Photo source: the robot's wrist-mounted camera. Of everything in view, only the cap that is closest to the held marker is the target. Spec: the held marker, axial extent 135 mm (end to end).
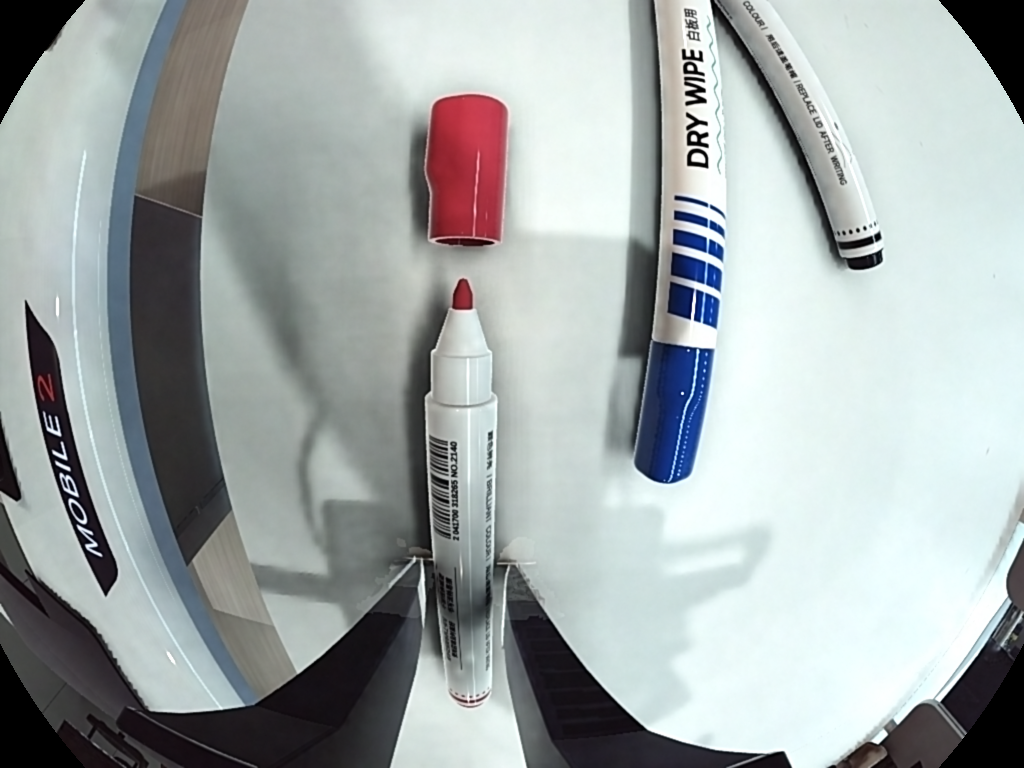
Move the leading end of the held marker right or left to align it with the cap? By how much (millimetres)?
0 mm
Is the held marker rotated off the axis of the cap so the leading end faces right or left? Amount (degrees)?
left, 1°
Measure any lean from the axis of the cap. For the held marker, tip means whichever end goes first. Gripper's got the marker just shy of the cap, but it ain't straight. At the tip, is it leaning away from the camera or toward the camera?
Toward
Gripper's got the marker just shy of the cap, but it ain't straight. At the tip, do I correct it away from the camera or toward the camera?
Away
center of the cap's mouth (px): (465, 241)
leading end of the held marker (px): (463, 278)
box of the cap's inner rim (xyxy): [434, 237, 494, 245]
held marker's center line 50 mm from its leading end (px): (461, 506)
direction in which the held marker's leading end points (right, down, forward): [0.04, -0.96, -0.27]
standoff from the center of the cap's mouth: 8 mm
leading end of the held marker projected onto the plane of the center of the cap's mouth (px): (465, 238)
